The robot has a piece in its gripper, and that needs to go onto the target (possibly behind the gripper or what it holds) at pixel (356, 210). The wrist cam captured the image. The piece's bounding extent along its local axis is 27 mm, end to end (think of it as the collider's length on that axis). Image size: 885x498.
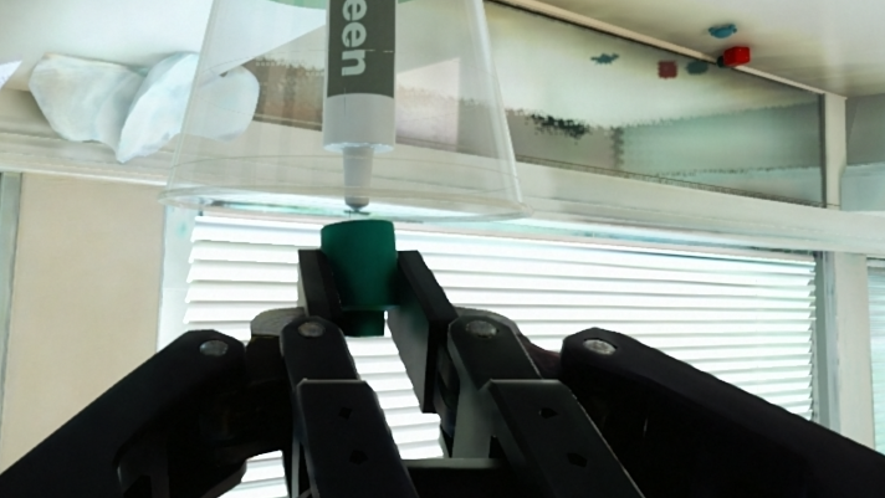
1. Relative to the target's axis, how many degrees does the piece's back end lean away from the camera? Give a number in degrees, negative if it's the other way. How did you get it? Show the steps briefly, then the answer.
If it were straight, the piece would be seen about 87° from end-on
It's seen about 79° from end-on
Its back end leans 87 - 79 = 8° towards the camera, so its leading end points away from the camera
Answer: -8

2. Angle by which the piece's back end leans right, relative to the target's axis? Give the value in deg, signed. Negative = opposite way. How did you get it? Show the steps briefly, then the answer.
Leading end at (356, 225)
20 mm back along its center line: (361, 306)
If it were straight, that would be at (354, 306)
The difference has a component of 6.8 px right
At about 4.18 px/mm, that's 6.8 / 4.18 = 1.6 mm
Its back end leans asin(1.6 / 20) = 5° that way, so its leading end points left
Answer: 5
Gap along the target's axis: 3.6 mm
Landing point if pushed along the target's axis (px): (356, 210)
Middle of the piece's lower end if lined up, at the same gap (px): (356, 224)
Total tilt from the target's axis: 9 deg
